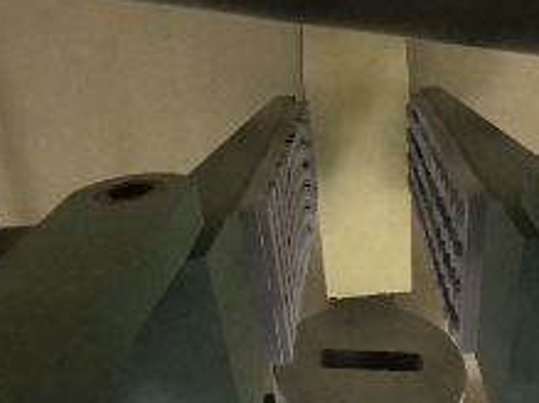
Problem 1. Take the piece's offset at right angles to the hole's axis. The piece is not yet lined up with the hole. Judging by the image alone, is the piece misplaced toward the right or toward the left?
Toward the left
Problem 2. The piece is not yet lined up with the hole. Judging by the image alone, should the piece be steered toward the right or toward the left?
Toward the right
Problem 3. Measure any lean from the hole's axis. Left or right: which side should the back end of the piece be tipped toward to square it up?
Right
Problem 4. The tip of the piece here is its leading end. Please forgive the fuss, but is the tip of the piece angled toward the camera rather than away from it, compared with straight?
Yes
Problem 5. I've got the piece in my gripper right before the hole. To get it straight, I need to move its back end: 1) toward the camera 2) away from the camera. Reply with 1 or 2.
1
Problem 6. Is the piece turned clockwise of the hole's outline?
No.
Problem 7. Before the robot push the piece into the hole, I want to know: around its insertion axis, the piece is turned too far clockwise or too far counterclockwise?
Too far counterclockwise
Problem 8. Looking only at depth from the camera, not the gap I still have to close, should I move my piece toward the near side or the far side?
Toward the near side.
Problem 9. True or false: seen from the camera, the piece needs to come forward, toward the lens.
True
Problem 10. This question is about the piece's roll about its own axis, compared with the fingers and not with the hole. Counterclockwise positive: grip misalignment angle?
+5°
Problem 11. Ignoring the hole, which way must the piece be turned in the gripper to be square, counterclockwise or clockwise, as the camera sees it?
It must be turned clockwise in the gripper.
